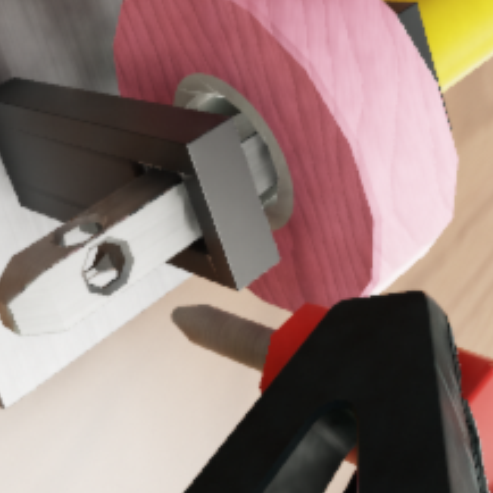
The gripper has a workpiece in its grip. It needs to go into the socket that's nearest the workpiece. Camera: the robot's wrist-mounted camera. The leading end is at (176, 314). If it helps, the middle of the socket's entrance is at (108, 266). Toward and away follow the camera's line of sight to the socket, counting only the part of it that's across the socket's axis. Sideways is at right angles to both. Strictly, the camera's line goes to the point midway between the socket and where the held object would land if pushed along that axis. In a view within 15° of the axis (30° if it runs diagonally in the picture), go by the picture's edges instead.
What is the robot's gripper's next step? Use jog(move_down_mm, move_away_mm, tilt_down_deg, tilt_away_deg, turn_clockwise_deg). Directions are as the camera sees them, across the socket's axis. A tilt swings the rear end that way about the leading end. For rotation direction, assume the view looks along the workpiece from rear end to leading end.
jog(-2.4, -1.8, 2, -1, 0)
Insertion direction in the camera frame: [-0.66, -0.02, 0.75]
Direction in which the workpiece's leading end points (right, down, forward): [-0.68, 0.00, 0.73]
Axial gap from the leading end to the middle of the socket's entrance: 18.9 mm
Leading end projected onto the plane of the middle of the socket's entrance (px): (110, 284)
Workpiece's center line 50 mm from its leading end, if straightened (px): (436, 432)
